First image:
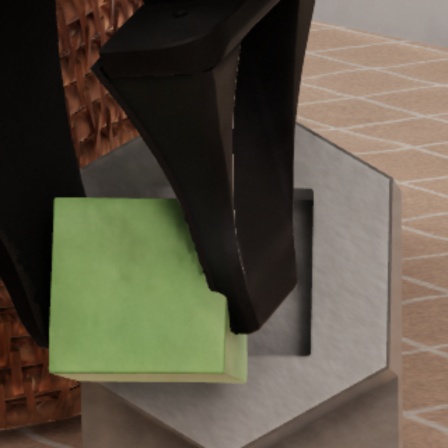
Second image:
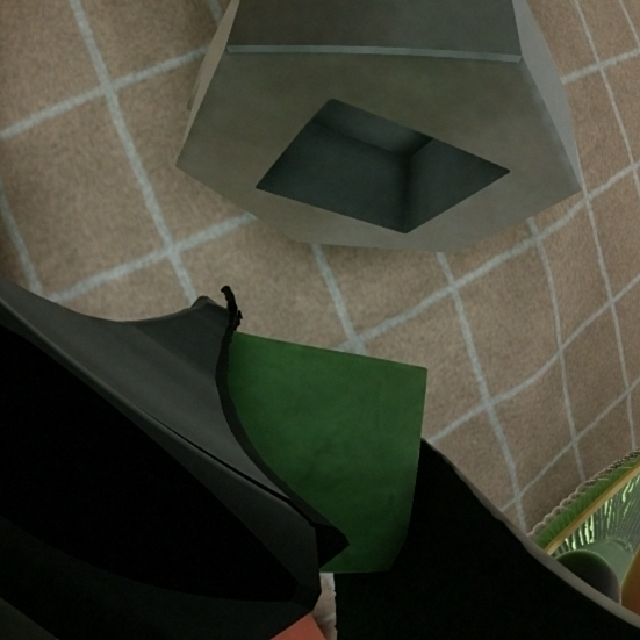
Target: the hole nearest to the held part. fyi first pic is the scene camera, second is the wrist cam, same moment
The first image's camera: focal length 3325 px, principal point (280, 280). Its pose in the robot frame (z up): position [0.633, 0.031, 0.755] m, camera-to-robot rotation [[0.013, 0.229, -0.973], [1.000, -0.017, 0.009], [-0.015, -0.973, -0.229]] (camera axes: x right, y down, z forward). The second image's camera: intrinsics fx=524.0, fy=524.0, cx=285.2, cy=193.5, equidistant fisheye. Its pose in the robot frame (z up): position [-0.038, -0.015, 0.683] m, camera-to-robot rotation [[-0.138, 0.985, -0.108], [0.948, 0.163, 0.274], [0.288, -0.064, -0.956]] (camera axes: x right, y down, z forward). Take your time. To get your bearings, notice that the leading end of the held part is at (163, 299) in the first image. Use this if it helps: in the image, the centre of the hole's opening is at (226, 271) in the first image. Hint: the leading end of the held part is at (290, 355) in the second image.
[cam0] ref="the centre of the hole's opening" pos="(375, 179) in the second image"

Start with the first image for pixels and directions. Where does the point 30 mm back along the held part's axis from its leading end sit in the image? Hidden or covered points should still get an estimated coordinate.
(141, 285)
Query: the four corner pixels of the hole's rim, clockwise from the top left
(143, 186), (314, 187), (310, 356), (139, 354)
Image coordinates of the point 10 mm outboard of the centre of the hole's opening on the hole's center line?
(220, 266)
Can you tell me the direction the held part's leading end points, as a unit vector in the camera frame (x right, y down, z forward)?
[0.11, 0.09, 0.99]
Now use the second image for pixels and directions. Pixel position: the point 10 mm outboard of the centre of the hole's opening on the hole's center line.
(371, 228)
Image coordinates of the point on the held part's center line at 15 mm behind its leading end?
(277, 440)
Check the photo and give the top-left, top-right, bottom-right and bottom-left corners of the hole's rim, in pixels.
(327, 96), (512, 170), (405, 234), (254, 187)
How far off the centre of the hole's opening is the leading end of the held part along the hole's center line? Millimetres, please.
33.5 mm
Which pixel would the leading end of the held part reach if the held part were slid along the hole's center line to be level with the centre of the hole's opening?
(315, 185)
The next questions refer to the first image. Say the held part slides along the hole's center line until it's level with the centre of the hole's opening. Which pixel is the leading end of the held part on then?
(187, 313)
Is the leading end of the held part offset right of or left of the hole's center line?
left
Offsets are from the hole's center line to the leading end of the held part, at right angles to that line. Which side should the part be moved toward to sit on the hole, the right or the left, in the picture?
right
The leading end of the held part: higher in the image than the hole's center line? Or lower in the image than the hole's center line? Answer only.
lower
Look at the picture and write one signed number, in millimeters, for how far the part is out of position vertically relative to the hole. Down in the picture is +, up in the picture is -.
+9.0 mm
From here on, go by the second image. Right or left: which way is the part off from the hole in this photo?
It's off to the left.
